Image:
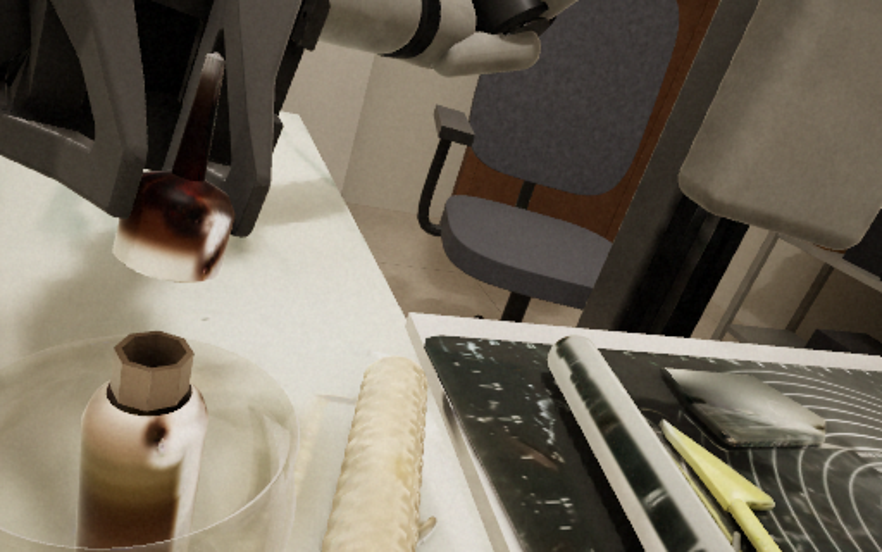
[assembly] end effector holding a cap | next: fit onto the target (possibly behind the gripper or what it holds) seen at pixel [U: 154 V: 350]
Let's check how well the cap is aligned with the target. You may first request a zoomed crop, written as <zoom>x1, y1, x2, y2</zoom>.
<zoom>0, 10, 440, 450</zoom>
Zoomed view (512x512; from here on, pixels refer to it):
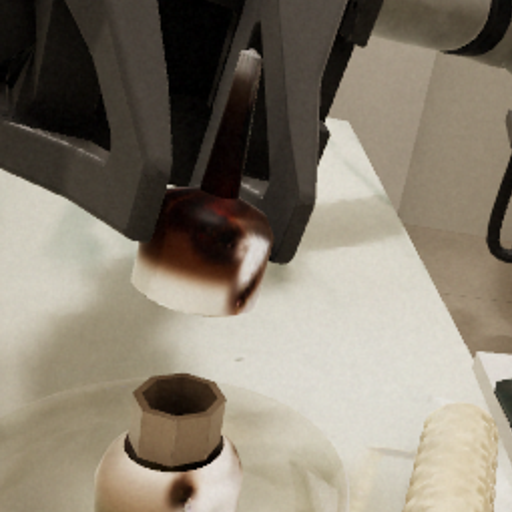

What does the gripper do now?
Tilt the cap's rear end 5° left and 7° to the near side, pivoting on its bottom. Then push it straight on.

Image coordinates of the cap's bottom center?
(195, 296)

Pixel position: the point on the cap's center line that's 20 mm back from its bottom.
(221, 187)

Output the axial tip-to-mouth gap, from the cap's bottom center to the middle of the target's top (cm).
2.09

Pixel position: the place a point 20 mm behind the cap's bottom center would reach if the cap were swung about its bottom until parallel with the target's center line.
(208, 189)

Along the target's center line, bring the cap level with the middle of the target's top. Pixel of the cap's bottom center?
(182, 395)

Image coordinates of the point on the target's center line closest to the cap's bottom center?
(193, 296)

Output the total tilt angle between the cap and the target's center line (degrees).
9

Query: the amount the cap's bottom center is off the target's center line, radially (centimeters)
0.04
